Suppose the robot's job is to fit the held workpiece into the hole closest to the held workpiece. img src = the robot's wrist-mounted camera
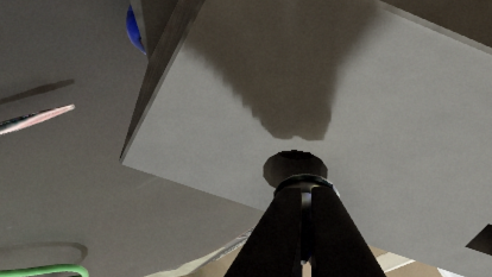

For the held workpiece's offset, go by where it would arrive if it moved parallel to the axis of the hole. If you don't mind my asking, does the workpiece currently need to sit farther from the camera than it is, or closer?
farther
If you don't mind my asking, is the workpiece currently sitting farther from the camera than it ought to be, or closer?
closer
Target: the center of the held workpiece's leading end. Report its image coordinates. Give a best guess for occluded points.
(306, 190)
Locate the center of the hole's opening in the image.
(295, 172)
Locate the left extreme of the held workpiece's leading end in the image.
(273, 188)
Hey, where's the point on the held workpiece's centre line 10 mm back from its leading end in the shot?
(303, 245)
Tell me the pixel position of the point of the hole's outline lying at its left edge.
(261, 170)
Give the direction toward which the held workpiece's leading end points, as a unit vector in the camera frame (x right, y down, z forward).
[0.02, -0.62, 0.78]
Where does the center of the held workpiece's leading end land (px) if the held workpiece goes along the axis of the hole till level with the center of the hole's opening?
(309, 143)
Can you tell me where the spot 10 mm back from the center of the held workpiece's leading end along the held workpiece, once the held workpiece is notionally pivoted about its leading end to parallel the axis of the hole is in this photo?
(304, 245)
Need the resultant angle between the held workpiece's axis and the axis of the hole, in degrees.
0.1 degrees
